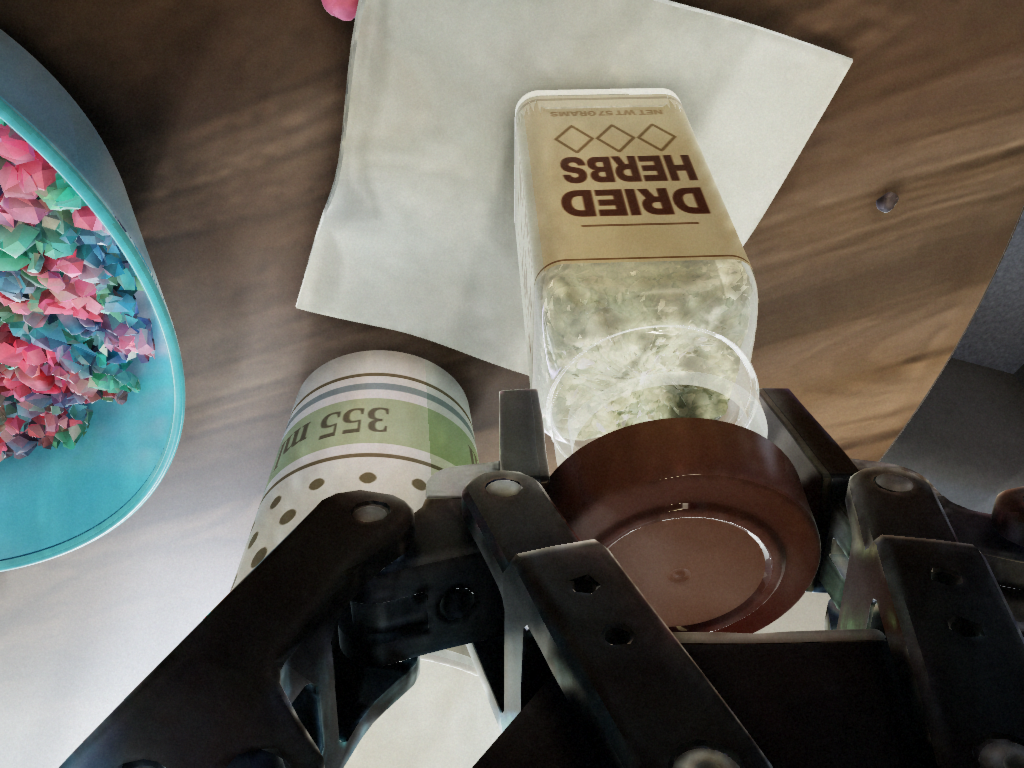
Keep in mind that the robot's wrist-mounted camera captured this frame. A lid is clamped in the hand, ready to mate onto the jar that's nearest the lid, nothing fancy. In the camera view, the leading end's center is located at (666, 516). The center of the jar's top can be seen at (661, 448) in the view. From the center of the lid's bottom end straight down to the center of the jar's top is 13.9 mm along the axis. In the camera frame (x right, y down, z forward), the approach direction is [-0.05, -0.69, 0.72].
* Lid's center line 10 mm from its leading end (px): (676, 563)
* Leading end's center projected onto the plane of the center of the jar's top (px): (652, 454)
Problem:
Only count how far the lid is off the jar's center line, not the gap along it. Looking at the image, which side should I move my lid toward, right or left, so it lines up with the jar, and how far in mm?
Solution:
Right, 1.8 mm
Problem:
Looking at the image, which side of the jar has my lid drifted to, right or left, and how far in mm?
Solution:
Left, 1.8 mm
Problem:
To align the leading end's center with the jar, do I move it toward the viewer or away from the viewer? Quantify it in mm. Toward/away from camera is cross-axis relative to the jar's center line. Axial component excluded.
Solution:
Toward, 1.1 mm
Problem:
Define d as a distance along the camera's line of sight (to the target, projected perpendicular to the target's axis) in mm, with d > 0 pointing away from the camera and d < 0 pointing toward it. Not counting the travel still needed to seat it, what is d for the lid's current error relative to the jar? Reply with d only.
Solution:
1.1
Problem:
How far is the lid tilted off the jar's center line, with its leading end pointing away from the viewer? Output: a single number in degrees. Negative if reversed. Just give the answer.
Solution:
5.0
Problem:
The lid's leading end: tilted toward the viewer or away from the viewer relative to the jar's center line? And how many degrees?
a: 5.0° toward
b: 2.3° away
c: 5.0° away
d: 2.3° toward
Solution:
c
